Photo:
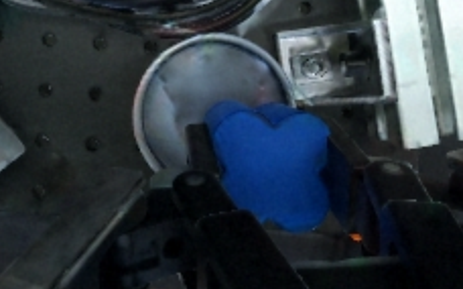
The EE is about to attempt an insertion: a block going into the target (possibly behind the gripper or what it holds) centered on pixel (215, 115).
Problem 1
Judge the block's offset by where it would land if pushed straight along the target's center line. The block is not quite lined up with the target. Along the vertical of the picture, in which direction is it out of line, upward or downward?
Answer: Downward

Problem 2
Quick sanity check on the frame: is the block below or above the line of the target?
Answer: Below

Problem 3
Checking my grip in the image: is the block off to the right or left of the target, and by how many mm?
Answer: Right, 12.6 mm

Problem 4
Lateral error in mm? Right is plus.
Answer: 12.6 mm

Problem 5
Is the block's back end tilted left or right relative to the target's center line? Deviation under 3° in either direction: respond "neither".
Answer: neither

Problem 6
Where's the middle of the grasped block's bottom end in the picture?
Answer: [249, 149]

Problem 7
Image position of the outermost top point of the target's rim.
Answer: [215, 41]

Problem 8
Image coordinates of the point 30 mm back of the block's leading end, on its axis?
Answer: [265, 165]

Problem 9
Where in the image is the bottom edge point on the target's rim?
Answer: [214, 188]

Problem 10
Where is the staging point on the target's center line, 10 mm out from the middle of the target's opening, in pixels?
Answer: [218, 118]

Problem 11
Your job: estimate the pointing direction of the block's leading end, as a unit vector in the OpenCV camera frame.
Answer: [-0.02, -0.01, 1.00]

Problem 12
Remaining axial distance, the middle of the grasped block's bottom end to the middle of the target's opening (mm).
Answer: Hard to tell from nearly end-on: roughly 0 to 9 mm. A look from the side would settle it.

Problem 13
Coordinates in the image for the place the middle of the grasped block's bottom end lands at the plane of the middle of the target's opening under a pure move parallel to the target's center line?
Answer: [247, 146]

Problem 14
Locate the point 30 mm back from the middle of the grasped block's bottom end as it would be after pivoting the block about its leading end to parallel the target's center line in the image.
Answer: [266, 166]
